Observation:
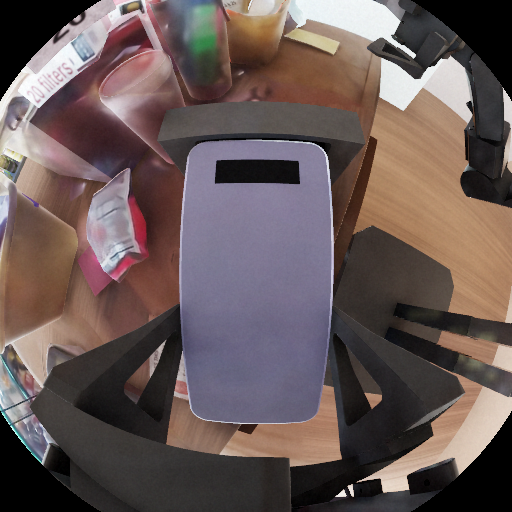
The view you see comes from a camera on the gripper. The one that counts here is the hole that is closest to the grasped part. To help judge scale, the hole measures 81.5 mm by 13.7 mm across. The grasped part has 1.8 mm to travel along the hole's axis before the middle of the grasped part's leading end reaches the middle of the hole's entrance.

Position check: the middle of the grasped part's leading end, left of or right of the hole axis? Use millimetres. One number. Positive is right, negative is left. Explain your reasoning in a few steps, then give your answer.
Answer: Leading end at (257, 143), hole at (263, 144)
Gap along the axis ≈ 1.8 mm
Pushed straight in, it lands at (257, 141)
Its miss has a component of 5.6 px left
Scale that way ≈ 1.71 px/mm
Offset = 5.6 / 1.71 = 3.3 mm
=> -3.3

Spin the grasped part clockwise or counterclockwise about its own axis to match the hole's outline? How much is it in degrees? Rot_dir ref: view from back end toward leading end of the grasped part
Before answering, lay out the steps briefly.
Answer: Across its leading end, its midline runs from (199, 145) to (316, 146)
Matched to the hole, that would run from (199, 146) to (316, 146)
So it's rolled about 0°
=> 0 deg

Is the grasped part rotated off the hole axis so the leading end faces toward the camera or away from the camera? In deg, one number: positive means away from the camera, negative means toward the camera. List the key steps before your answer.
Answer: If it were straight, the grasped part would be seen about 54° from end-on
It's seen about 57° from end-on
Its back end leans 57 - 54 = 3° away from the camera, so its leading end points toward the camera
=> -3

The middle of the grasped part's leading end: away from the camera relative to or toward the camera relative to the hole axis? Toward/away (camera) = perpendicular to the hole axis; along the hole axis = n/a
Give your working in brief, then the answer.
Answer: Leading end at (257, 143), hole at (263, 144)
Gap along the axis ≈ 1.8 mm
Pushed straight in, it lands at (257, 141)
Its miss has a component of 3.4 px toward the camera
Scale that way ≈ 0.96 px/mm
Offset = 3.4 / 0.96 = 3.5 mm
=> Toward

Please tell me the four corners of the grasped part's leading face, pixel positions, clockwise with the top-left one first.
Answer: (197, 141), (318, 142), (313, 150), (201, 150)

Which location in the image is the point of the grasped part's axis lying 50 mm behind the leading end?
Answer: (256, 227)

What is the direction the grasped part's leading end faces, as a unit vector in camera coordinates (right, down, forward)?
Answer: [0.01, -1.00, 0.03]

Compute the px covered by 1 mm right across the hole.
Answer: 1.7

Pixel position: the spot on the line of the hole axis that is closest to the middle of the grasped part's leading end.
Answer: (263, 146)
